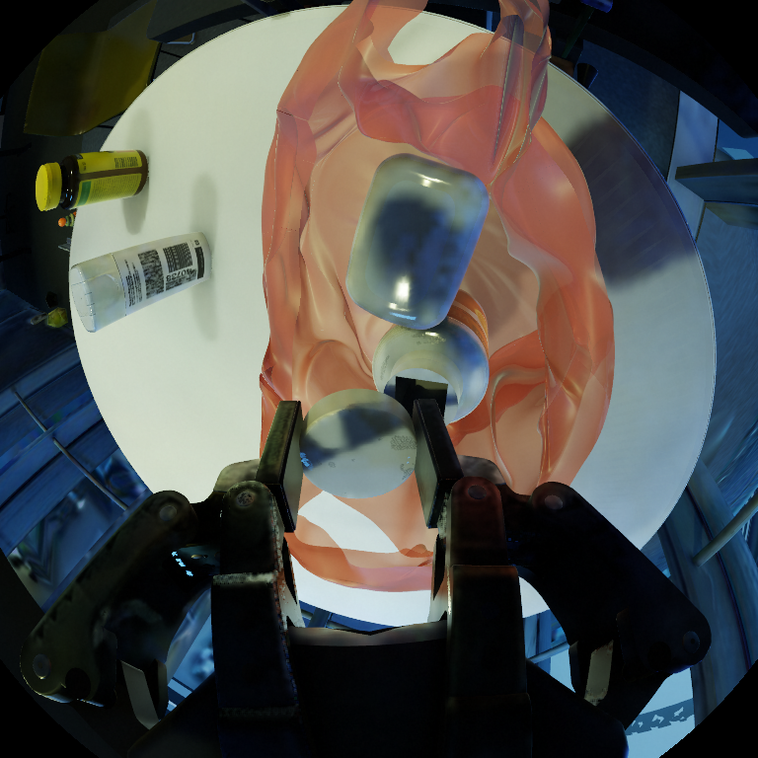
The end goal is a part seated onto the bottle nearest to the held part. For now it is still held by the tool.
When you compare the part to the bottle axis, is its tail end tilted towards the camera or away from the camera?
Towards
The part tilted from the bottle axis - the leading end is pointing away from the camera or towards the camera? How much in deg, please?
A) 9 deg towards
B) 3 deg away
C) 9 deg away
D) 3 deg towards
C
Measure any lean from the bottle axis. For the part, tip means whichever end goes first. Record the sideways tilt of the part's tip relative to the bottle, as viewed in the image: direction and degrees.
Left, 19°
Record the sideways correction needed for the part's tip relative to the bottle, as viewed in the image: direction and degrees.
Right, 19°
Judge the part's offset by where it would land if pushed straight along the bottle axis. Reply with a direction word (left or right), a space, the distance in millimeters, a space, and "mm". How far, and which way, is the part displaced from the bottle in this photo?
left 15.8 mm
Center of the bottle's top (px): x=419, y=402
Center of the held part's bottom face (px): x=357, y=437
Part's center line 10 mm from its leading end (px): x=358, y=456
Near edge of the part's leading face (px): x=373, y=390
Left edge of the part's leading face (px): x=302, y=424
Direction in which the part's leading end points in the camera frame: [-0.08, -0.47, 0.88]
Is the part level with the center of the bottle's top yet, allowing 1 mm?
No
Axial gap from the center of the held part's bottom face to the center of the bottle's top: 28.5 mm
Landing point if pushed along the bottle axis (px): x=381, y=395
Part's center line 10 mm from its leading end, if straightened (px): x=347, y=456
